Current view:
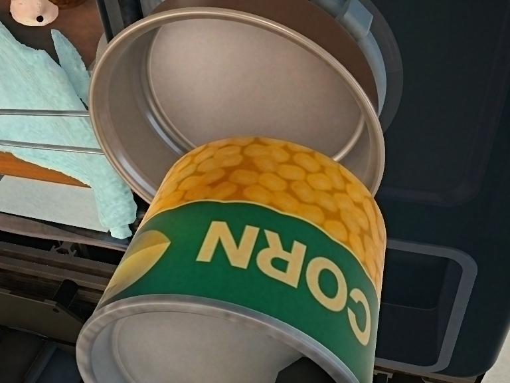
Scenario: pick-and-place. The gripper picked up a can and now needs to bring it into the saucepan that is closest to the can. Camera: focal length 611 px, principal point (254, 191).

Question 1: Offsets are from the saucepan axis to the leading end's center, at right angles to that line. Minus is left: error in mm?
19 mm
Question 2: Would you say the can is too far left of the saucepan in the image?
No
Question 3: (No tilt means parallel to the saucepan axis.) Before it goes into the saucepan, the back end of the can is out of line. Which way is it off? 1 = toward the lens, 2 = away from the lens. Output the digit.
1
